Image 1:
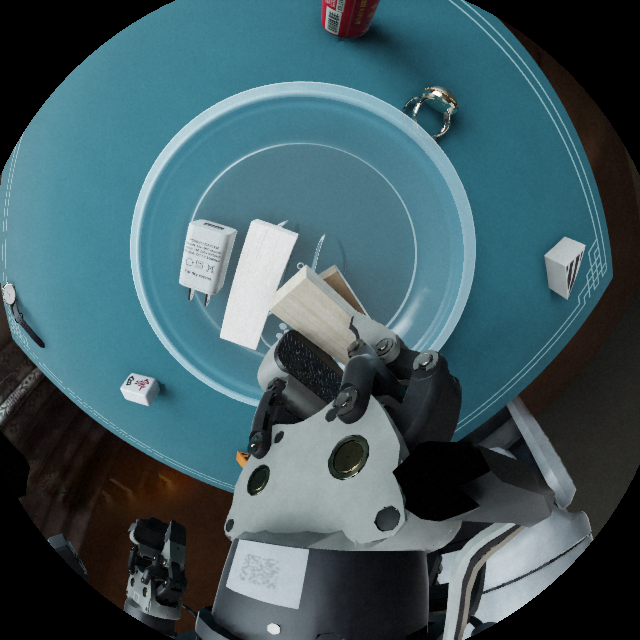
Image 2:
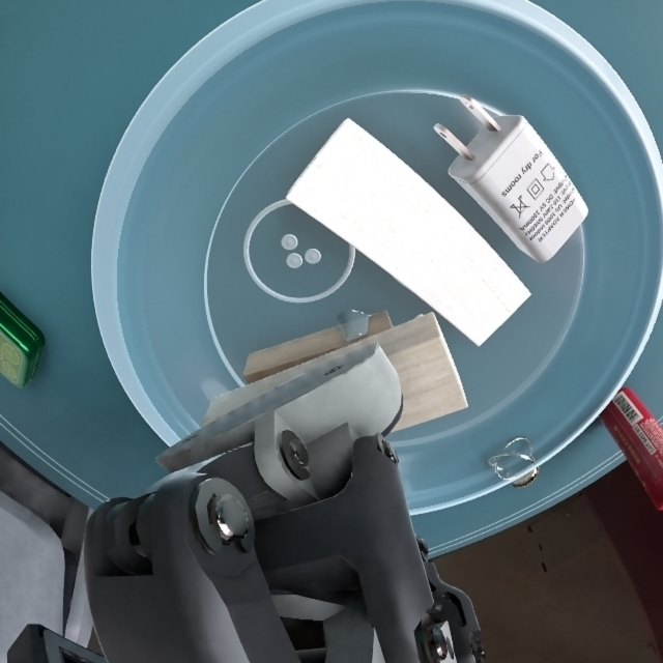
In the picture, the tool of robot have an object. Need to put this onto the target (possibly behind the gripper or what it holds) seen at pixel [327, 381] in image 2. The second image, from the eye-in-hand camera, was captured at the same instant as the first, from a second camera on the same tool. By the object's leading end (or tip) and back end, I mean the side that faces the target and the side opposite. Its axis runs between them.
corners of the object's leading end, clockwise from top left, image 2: (214, 396), (432, 310), (460, 378), (256, 442)

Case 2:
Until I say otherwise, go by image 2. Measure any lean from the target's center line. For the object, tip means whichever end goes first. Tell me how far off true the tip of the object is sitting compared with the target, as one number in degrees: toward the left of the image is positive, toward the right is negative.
-8°
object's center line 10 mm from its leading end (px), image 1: (340, 333)

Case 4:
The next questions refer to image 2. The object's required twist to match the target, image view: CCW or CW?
CW

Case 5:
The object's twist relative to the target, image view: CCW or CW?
CCW
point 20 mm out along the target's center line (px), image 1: (345, 331)
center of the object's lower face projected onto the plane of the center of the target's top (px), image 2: (327, 376)

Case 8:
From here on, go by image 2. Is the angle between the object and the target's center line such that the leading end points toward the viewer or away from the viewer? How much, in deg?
1 degree away

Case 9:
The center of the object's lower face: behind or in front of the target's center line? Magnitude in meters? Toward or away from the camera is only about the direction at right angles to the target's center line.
0.0029 m in front

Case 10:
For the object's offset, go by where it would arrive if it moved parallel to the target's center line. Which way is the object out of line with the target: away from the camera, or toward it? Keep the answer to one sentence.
It is out of line toward the camera.
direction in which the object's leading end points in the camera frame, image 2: [0.11, -0.52, 0.85]
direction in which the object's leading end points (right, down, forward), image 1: [-0.04, -0.62, 0.78]
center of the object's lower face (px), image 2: (328, 391)
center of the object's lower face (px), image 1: (338, 323)
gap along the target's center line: 0.0084 m
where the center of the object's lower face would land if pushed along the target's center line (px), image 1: (337, 317)

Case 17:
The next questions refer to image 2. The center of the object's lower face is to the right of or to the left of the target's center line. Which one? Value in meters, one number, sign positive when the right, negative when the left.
0.0000
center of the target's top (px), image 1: (341, 316)
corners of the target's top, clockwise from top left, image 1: (298, 294), (336, 269), (379, 335), (345, 354)
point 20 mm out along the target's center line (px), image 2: (329, 420)
